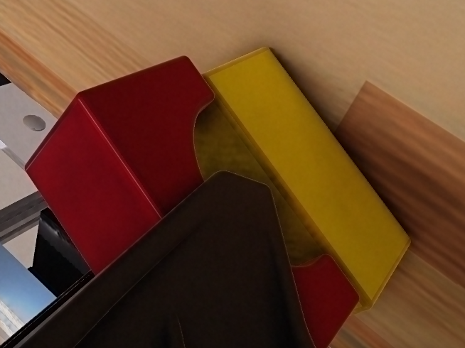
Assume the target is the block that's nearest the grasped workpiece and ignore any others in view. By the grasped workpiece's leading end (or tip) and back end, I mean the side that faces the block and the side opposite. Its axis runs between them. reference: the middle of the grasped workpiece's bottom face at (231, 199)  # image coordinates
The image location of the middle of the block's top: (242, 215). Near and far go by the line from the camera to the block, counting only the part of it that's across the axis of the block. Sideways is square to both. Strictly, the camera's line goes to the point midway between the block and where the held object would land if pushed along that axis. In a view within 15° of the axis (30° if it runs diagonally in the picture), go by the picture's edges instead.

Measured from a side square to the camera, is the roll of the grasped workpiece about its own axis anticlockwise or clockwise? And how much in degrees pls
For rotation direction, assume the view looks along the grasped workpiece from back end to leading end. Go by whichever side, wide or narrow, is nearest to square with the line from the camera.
clockwise, 3 degrees

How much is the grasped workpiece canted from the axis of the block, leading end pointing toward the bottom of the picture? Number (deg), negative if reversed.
1

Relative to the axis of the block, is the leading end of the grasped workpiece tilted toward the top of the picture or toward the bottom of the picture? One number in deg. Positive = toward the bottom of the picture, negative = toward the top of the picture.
1

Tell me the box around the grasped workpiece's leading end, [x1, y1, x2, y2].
[124, 51, 364, 330]

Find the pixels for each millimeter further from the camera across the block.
3.2

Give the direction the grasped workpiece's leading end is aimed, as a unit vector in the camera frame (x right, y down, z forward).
[0.60, -0.35, 0.73]

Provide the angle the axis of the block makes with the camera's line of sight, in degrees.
44 degrees

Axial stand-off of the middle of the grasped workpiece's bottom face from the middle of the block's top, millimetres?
1.6 mm

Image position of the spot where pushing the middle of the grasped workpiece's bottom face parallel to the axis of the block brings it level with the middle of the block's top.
(235, 196)

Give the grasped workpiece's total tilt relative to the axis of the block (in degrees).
1 degree

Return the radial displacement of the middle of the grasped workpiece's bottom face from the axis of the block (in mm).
4.6 mm
